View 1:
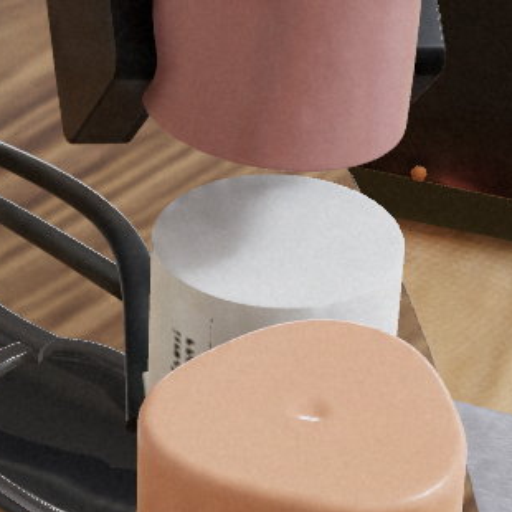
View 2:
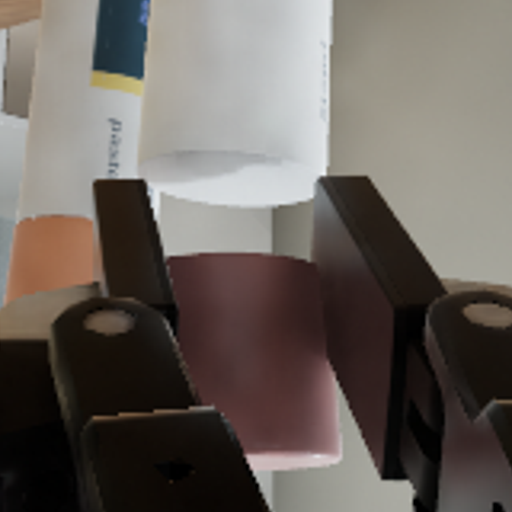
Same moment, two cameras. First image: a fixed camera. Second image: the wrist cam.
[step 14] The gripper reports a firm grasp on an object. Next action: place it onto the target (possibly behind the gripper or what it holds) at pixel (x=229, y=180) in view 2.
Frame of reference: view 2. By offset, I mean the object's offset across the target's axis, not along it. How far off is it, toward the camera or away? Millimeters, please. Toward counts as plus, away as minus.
+2.6 mm

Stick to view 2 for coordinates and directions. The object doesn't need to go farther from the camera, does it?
Yes, it does.

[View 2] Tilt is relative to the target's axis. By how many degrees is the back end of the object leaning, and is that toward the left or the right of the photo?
6°, toward the right.

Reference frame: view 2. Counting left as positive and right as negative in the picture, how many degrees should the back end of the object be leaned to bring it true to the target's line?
6°

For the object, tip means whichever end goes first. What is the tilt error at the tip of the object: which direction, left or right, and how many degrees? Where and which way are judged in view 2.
Left, 6°
